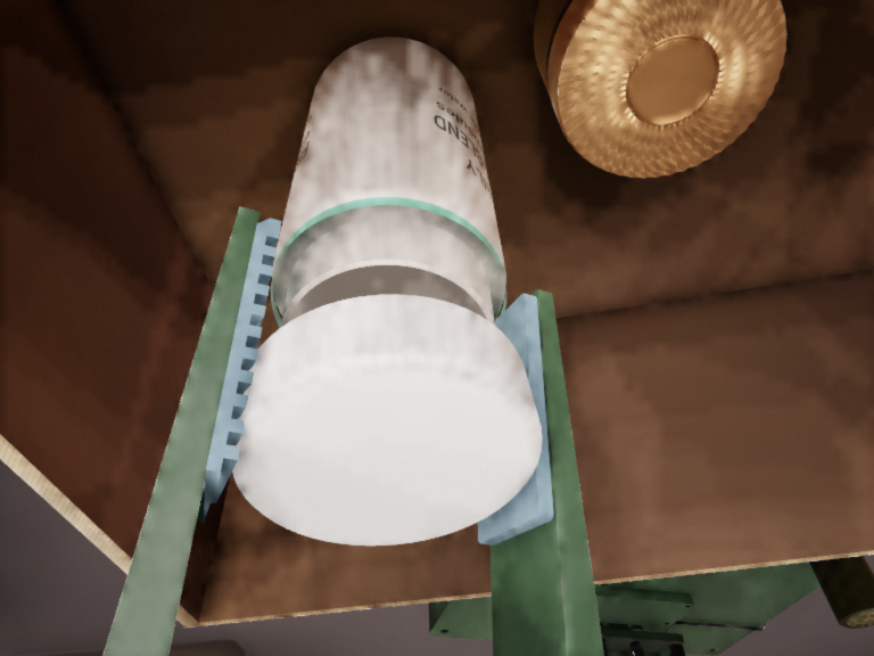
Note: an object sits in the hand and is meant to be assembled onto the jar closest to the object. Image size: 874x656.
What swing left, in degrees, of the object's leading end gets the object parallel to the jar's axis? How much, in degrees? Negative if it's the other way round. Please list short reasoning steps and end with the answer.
Leading end at [386, 397]
10 mm back along its center line: [389, 442]
If it were straight, that would be at [385, 443]
The difference has a component of 3.9 px right
At about 5.94 px/mm, that's 3.9 / 5.94 = 0.7 mm
Its rear end leans asin(0.7 / 10) = 4° that way, so its leading end points left
Answer: -4
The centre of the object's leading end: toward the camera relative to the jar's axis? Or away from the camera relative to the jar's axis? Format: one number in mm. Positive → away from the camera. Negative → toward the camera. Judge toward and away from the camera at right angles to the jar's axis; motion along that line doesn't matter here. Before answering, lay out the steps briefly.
Leading end at [386, 397], jar at [389, 345]
Gap along the axis ≈ 15.3 mm
Pushed straight on, it lands at [387, 338]
Its miss has a component of 6.8 px toward the camera
Scale that way ≈ 3.6 px/mm
Offset = 6.8 / 3.6 = 1.9 mm
Answer: -1.9
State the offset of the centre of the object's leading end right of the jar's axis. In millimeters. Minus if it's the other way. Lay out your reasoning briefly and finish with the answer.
Leading end at [386, 397], jar at [389, 345]
Gap along the axis ≈ 15.3 mm
Pushed straight on, it lands at [387, 338]
Its miss has a component of 1.8 px left
Scale that way ≈ 5.05 px/mm
Offset = 1.8 / 5.05 = 0.4 mm
Answer: -0.4
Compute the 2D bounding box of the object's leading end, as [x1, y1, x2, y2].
[241, 289, 524, 478]
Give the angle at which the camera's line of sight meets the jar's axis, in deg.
45 deg
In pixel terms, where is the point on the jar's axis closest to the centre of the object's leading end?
[388, 404]
